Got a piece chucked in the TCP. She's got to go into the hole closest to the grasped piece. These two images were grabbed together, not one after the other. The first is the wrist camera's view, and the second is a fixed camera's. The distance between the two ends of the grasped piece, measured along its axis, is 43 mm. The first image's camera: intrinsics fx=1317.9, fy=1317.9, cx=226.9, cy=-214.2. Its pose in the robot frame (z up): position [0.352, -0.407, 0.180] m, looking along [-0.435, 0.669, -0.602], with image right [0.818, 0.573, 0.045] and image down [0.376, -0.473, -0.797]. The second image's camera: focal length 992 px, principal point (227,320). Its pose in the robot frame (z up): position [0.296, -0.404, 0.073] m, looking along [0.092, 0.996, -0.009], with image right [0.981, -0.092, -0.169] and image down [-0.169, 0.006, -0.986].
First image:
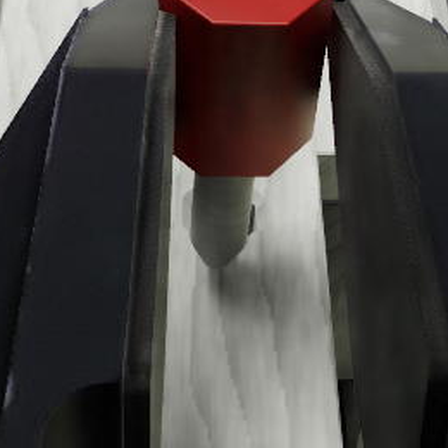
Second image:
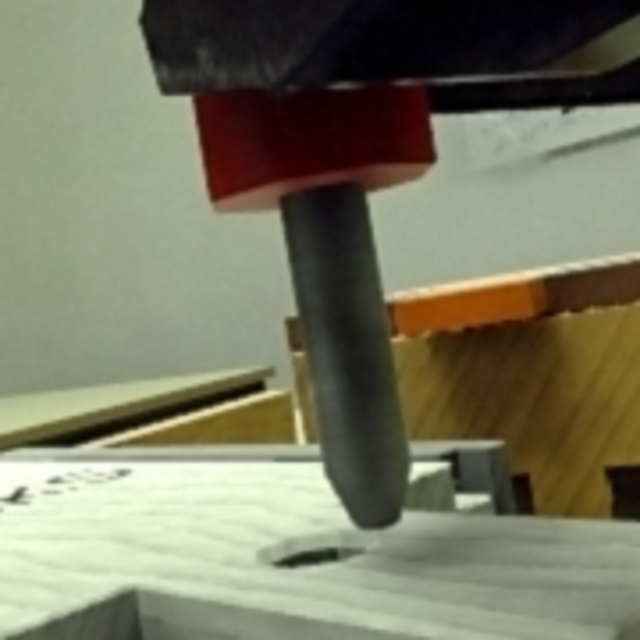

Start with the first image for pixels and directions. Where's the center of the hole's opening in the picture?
(223,211)

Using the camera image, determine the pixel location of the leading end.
(216,257)

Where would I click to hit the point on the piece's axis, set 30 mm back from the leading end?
(235,63)

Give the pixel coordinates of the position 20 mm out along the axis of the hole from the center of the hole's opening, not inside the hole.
(232,93)

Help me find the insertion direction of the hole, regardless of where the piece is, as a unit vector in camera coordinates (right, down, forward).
[-0.05, 0.80, 0.60]

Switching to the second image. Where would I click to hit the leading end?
(378,526)

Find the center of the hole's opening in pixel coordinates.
(316,548)

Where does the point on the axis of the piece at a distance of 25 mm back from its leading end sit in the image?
(316,162)

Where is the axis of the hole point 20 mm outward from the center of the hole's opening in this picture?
(270,280)

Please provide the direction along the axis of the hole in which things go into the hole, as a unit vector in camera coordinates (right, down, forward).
[0.17, 0.99, 0.01]

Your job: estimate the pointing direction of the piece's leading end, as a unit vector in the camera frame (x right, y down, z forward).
[0.17, 0.99, -0.02]

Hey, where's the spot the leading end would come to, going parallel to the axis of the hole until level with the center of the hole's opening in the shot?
(383,560)

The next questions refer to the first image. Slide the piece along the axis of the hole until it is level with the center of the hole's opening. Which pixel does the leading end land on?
(215,270)

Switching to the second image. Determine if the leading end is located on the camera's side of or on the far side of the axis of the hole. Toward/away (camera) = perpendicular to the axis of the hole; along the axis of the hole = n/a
Camera's side

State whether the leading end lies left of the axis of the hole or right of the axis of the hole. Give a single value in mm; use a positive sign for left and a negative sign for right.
-5

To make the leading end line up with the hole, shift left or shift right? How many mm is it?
Left, 5 mm

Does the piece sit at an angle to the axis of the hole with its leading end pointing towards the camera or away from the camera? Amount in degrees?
Towards, 1 deg

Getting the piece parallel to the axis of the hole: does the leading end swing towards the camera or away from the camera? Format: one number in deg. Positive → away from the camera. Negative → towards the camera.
1
